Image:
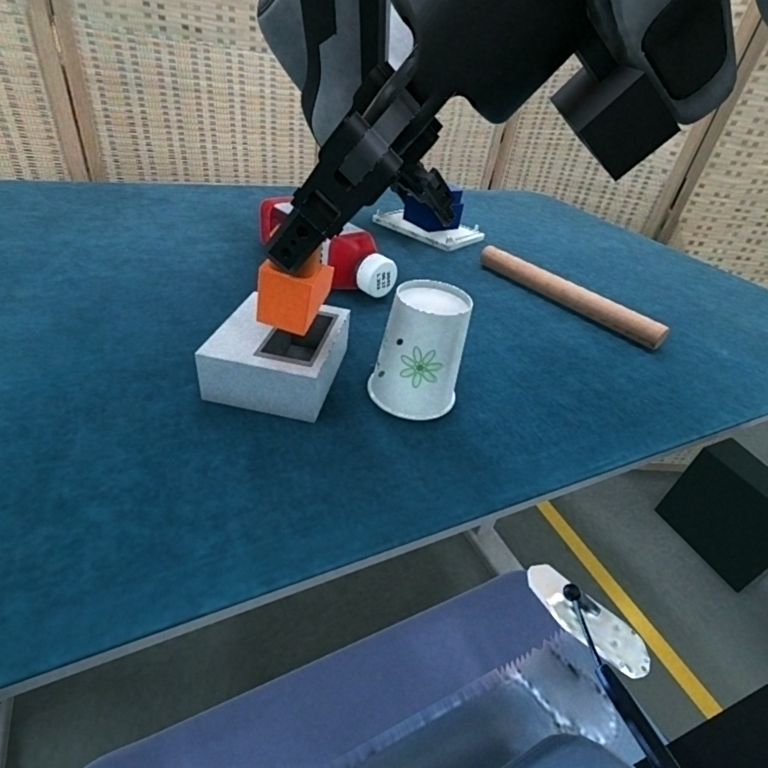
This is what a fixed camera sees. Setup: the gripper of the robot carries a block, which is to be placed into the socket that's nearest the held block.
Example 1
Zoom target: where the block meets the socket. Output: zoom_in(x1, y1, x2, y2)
zoom_in(200, 240, 400, 440)
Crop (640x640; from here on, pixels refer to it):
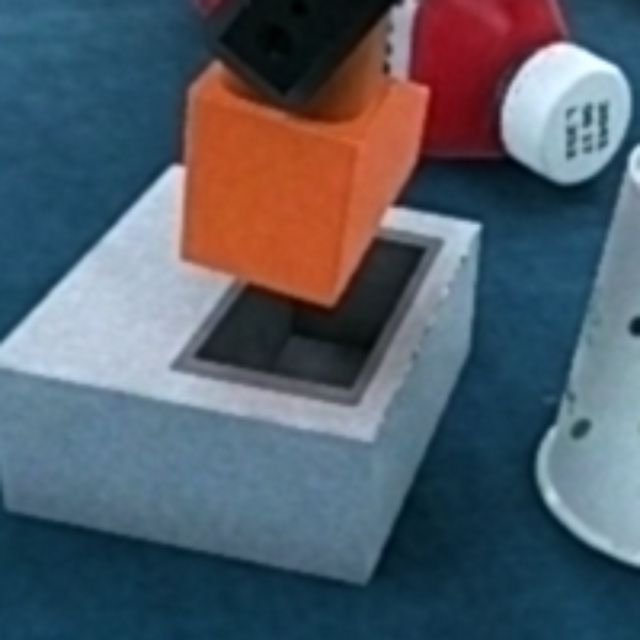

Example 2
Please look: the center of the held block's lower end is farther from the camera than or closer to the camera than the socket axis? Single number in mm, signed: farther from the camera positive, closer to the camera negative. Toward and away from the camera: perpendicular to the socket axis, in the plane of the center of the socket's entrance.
-8.1

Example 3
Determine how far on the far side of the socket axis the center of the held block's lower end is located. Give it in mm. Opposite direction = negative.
-8.1

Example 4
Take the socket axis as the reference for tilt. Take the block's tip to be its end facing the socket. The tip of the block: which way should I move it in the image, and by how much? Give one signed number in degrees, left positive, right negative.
-6°

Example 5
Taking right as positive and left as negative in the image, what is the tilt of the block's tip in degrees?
-6°

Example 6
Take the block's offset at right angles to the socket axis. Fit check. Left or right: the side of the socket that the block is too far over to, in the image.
Left

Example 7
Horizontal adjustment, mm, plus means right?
3.1 mm

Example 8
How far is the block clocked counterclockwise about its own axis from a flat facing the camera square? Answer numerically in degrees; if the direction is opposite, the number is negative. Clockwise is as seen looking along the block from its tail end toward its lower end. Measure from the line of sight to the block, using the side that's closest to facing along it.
-15

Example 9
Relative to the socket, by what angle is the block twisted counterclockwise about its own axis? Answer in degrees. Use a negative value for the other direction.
0

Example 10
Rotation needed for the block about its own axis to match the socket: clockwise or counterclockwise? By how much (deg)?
0 deg

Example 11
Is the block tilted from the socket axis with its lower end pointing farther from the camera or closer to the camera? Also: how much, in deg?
6 deg farther
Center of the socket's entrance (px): (319, 298)
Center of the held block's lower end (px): (306, 206)
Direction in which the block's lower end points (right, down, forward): [-0.24, 0.72, 0.65]
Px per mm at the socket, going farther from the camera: 2.2
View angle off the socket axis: 59 deg
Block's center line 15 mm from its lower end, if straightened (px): (307, 142)
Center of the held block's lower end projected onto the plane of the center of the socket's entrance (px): (305, 316)
